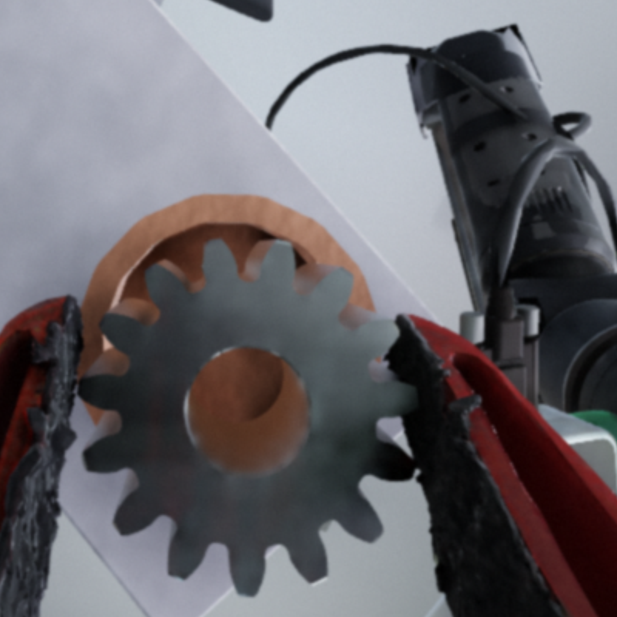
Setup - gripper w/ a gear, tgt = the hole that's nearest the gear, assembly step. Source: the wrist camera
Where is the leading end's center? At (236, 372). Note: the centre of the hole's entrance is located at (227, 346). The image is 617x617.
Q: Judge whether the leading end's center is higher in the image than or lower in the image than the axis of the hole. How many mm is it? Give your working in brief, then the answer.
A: Leading end at (236, 372), hole at (227, 346)
Gap along the axis ≈ 10.1 mm
Pushed straight in, it lands at (232, 360)
Its miss has a component of 13.5 px toward the bottom of the picture
Scale that way ≈ 5.88 px/mm
Offset = 13.5 / 5.88 = 2.3 mm
Answer: 2.3 mm lower
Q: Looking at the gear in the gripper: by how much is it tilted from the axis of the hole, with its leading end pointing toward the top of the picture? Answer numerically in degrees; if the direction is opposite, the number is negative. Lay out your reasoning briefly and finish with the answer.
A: Leading end at (236, 372)
20 mm back along its center line: (245, 401)
If it were straight, that would be at (246, 405)
The difference has a component of 4.1 px toward the top of the picture
At about 7.94 px/mm, that's 4.1 / 7.94 = 0.5 mm
Its back end leans asin(0.5 / 20) = 1° that way, so its leading end points toward the bottom of the picture
Answer: -1
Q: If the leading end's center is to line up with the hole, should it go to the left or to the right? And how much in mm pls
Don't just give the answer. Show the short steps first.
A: Leading end at (236, 372), hole at (227, 346)
Gap along the axis ≈ 10.1 mm
Pushed straight in, it lands at (232, 360)
Its miss has a component of 4.3 px to the right
Scale that way ≈ 5.73 px/mm
Offset = 4.3 / 5.73 = 0.8 mm
Answer: 0.8 mm left
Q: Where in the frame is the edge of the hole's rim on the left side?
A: (102, 346)
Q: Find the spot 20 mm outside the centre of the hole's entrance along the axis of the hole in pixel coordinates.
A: (235, 371)
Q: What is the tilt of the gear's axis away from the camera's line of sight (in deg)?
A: 11
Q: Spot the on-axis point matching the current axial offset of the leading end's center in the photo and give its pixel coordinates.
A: (231, 357)
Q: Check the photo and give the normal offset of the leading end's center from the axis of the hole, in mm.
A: 2.4
